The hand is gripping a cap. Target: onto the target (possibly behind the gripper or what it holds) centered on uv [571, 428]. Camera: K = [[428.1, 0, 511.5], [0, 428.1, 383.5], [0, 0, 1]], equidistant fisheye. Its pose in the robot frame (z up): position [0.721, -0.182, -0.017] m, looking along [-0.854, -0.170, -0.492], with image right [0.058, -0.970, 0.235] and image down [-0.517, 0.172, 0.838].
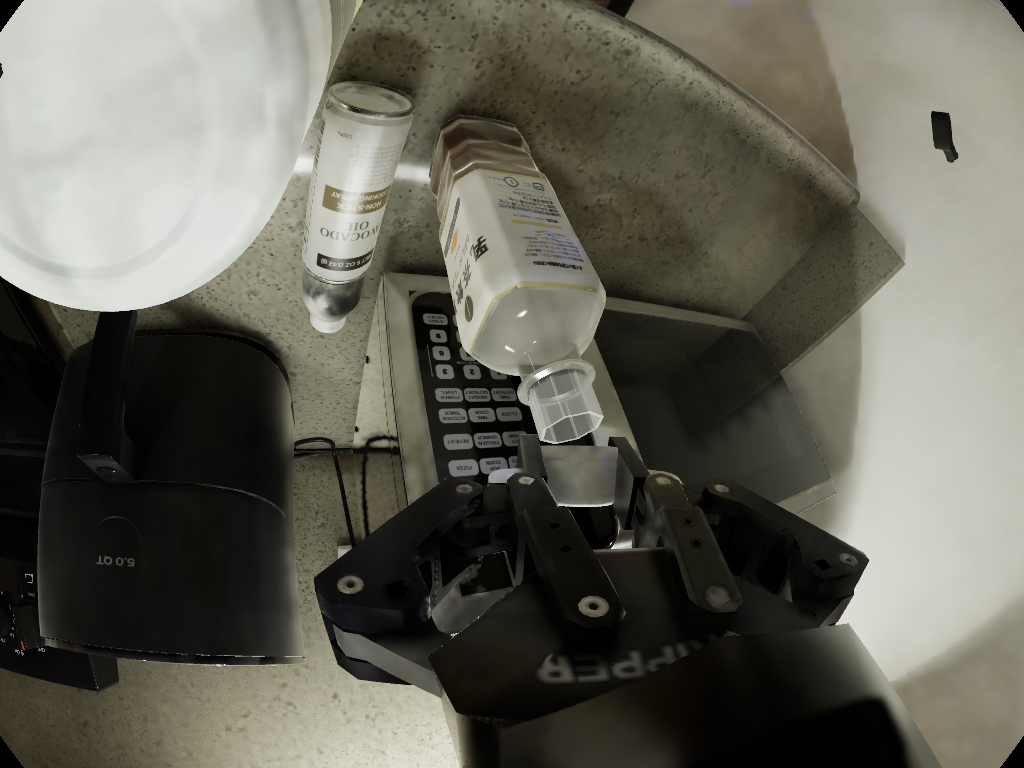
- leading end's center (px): [576, 447]
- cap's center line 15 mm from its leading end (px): [575, 486]
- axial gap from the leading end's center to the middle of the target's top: 0.76 cm
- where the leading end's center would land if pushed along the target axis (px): [570, 429]
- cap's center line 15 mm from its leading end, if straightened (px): [588, 483]
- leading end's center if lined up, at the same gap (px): [577, 446]

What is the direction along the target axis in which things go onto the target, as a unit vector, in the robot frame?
[0.00, 0.00, -1.00]

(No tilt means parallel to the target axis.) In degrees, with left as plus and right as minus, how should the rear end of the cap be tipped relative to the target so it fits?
-19.6°

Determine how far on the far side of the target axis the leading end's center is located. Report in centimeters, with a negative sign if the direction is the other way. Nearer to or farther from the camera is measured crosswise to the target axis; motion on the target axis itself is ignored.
0.04

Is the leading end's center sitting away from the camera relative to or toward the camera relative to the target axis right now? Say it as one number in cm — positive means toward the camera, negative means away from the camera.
-0.04

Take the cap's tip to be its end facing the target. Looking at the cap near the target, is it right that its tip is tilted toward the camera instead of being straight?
Yes

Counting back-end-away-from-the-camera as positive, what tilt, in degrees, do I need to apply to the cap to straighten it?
-16.4 degrees
